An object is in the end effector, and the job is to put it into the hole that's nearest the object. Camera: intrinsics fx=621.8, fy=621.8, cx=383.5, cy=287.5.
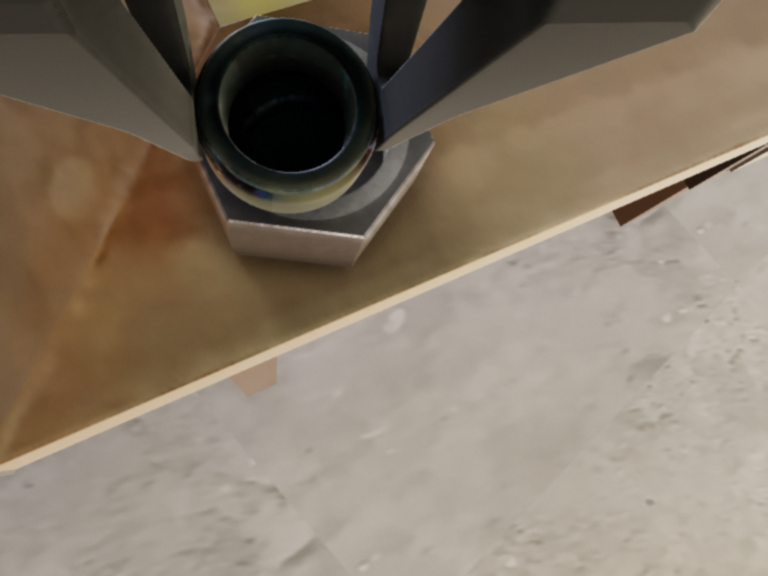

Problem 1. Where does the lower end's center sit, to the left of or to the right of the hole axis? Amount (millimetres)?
Left, 4 mm
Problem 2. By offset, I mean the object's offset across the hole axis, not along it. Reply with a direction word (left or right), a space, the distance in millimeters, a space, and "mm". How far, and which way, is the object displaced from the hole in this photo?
left 4 mm
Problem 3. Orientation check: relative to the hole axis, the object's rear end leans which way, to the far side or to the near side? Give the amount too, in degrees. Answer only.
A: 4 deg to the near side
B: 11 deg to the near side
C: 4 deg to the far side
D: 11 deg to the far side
B
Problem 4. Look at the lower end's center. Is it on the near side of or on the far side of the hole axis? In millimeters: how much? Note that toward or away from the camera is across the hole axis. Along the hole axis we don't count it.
Near side, 6 mm
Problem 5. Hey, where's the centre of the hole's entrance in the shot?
(308, 122)
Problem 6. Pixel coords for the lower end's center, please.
(287, 130)
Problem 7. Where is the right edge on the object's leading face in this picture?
(369, 140)
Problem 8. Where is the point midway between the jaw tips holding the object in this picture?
(287, 128)
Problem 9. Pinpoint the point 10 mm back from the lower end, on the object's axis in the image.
(288, 116)
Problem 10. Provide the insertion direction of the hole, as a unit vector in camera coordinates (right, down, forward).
[-0.17, 0.22, 0.96]
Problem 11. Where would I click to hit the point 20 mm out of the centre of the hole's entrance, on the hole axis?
(313, 73)
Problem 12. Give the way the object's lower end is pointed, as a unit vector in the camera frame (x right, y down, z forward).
[-0.17, 0.03, 0.98]
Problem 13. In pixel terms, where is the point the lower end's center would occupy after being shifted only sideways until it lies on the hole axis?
(310, 106)
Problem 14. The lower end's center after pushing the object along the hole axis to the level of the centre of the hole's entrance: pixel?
(286, 146)
